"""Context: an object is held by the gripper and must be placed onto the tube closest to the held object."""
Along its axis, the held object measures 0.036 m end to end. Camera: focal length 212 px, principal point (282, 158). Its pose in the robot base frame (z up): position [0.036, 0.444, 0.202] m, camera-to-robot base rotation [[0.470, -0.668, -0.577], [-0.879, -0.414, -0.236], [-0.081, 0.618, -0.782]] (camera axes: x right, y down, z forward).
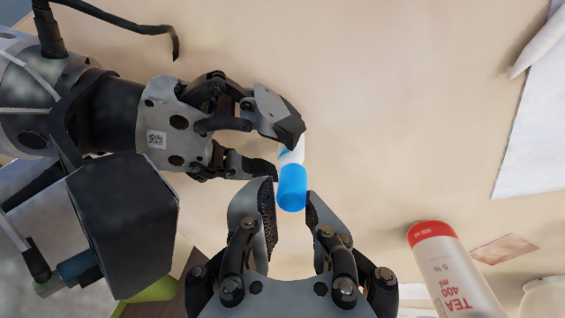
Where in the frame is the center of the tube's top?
(289, 170)
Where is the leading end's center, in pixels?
(293, 174)
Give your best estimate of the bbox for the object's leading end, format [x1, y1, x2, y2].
[279, 162, 307, 185]
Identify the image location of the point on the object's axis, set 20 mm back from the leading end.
(292, 188)
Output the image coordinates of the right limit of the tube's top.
(301, 170)
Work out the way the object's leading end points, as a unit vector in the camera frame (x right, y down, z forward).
[0.07, -0.50, 0.86]
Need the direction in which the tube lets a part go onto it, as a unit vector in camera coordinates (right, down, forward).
[0.08, -0.62, 0.78]
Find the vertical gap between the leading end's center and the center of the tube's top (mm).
3
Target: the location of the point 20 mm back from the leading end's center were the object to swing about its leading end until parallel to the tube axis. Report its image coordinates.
(292, 191)
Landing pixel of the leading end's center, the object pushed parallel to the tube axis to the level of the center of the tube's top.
(293, 172)
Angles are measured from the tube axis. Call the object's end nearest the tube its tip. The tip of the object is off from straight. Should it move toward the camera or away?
toward
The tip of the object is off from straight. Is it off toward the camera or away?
away
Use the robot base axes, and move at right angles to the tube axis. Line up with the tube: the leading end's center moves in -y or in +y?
+y
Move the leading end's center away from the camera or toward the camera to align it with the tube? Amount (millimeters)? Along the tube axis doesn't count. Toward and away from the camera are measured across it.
3 mm toward
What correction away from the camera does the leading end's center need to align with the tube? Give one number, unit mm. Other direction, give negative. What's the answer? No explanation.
-3
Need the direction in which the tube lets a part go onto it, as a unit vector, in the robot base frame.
[0.00, 0.00, -1.00]
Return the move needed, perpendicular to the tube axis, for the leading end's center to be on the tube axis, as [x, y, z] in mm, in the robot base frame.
[0.8, 4.4, 0.0]
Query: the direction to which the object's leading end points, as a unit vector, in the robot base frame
[-0.13, -0.06, -0.99]
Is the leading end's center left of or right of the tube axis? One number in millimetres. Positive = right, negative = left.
4
